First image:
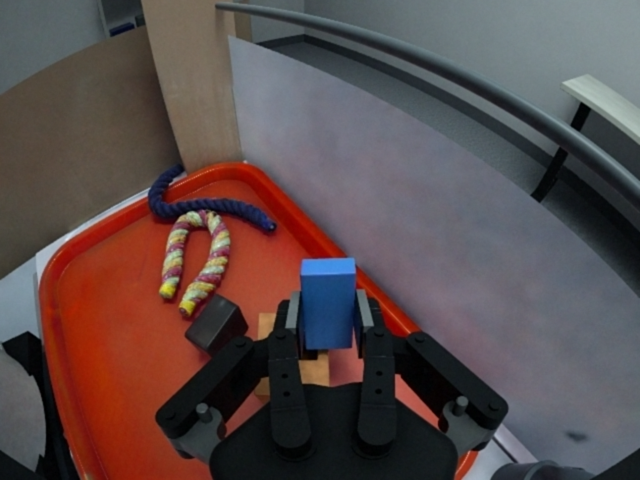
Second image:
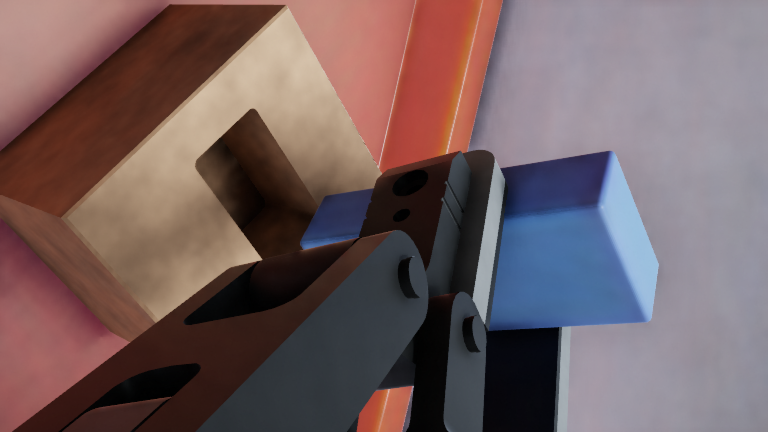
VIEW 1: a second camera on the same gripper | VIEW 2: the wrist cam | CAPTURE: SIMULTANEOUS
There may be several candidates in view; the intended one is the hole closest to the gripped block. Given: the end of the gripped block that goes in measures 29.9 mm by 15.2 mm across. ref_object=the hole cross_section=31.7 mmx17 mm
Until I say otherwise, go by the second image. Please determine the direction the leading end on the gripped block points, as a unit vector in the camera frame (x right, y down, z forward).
[-0.85, 0.14, 0.51]

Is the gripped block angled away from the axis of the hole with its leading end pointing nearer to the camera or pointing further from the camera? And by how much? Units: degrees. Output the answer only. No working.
10° nearer

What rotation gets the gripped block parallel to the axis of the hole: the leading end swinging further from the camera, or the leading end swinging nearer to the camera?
Further

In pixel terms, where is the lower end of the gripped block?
(344, 268)

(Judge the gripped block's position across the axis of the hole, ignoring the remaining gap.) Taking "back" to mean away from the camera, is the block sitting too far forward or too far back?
too far back

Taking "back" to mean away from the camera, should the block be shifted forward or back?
forward

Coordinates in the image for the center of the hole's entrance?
(264, 194)

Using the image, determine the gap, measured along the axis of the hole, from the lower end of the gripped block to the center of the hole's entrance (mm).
5.9

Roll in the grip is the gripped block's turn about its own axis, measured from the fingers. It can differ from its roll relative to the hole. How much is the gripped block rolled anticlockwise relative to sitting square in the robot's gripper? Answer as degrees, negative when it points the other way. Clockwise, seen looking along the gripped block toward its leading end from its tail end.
0

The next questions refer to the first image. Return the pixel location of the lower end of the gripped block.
(329, 341)

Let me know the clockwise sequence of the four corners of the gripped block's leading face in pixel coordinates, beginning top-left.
(306, 333), (351, 332), (352, 349), (306, 350)

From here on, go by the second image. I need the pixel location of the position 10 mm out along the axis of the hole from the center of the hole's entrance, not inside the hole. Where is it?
(296, 202)

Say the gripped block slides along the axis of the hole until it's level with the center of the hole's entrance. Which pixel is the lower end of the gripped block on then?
(325, 262)

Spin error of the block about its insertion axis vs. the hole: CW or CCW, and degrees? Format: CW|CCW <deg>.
CW 2

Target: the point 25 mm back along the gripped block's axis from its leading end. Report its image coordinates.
(450, 254)

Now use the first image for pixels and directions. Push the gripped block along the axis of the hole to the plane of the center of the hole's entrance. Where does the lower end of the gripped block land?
(328, 344)

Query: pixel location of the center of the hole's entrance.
(294, 348)

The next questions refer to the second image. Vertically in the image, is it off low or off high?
Low

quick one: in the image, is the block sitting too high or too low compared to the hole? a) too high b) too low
b

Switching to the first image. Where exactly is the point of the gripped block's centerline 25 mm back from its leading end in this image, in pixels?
(328, 313)

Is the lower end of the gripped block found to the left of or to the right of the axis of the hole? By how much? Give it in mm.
23.2 mm right

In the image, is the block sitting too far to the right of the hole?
Yes
